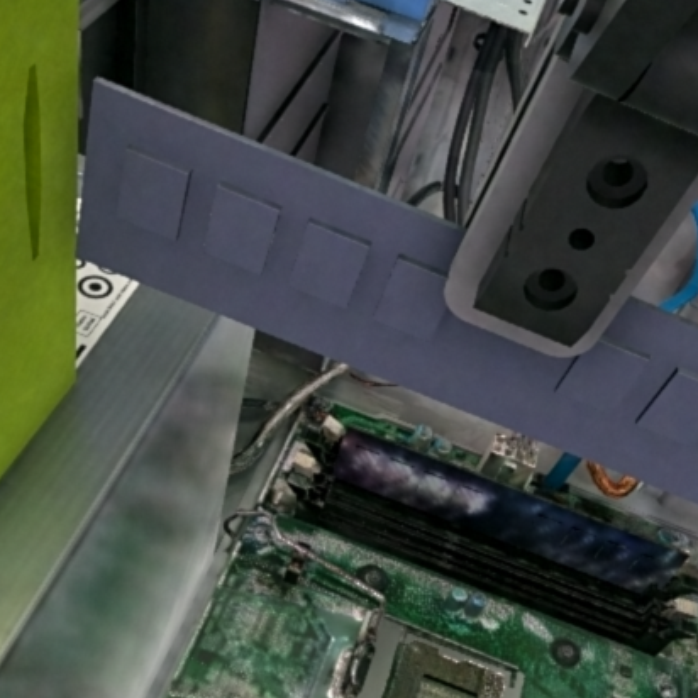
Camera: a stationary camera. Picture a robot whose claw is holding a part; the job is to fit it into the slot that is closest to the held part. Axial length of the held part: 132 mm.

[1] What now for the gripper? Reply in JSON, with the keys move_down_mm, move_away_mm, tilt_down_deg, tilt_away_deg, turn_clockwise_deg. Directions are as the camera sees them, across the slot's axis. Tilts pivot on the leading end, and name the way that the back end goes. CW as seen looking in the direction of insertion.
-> {"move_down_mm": 2.2, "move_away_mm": -4.1, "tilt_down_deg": -2, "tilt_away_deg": -5, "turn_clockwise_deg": 0}

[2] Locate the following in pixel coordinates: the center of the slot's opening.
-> [33, 170]

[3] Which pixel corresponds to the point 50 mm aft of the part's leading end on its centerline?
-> [402, 302]

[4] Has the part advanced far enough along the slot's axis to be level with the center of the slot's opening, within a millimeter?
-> No

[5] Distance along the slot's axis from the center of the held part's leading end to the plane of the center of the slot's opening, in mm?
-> 6 mm

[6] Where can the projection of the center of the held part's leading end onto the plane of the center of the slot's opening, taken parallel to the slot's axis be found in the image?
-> [49, 160]

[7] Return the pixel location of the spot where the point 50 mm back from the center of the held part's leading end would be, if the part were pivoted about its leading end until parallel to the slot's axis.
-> [406, 294]

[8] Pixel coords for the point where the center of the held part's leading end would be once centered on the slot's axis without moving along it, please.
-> [69, 184]
